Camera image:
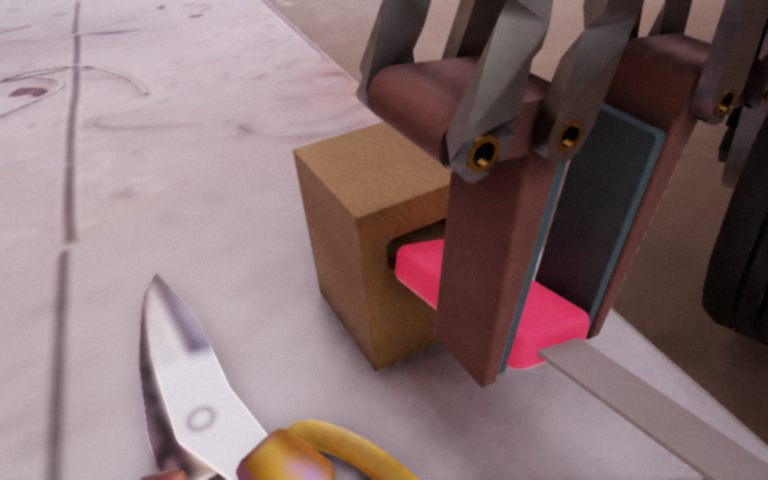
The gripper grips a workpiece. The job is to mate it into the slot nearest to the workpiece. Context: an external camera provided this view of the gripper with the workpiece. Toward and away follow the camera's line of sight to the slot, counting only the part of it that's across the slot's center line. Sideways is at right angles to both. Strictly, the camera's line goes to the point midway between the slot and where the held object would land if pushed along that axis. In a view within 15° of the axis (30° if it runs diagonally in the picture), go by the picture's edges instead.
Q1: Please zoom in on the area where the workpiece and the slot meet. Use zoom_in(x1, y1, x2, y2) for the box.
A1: zoom_in(280, 90, 670, 480)
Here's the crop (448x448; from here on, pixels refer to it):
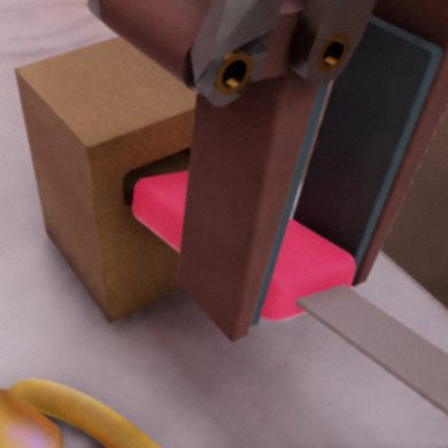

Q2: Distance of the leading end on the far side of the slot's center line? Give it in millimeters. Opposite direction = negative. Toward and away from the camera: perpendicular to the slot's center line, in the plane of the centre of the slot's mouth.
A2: 2.3

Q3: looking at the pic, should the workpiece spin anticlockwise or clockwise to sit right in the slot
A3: anticlockwise

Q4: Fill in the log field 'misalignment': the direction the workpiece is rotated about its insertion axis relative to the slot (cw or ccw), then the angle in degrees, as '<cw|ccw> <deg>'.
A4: cw 15

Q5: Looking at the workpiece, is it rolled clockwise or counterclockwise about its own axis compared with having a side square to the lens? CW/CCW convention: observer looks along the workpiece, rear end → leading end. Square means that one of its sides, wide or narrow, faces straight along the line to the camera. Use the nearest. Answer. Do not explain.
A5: counterclockwise

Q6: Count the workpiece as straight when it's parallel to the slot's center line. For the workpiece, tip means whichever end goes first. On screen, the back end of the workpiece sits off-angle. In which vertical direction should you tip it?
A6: Down

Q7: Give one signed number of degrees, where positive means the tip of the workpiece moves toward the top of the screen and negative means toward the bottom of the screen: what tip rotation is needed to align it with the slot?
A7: 7

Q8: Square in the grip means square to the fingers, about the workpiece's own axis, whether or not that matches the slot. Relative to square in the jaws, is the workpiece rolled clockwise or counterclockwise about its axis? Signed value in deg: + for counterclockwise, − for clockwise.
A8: -6

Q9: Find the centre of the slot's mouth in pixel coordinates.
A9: (167, 174)

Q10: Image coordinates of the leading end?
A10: (166, 188)

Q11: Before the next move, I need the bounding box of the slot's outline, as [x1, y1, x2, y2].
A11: [121, 139, 209, 209]

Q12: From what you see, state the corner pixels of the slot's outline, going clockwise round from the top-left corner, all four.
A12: (121, 173), (209, 139), (209, 174), (124, 209)

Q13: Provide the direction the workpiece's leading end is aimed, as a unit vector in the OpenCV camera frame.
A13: [-0.51, -0.37, 0.78]

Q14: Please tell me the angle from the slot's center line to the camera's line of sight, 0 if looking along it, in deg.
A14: 47

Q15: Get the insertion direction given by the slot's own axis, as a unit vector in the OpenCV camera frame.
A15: [-0.47, -0.50, 0.72]

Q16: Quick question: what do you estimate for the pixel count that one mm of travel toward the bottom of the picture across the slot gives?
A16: 3.6

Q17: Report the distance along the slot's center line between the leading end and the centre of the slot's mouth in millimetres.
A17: 1.4 mm

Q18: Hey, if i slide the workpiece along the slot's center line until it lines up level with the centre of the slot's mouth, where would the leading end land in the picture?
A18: (164, 185)

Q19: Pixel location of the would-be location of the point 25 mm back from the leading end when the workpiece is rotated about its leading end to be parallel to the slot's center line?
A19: (218, 239)

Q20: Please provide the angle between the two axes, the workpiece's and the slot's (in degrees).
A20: 8
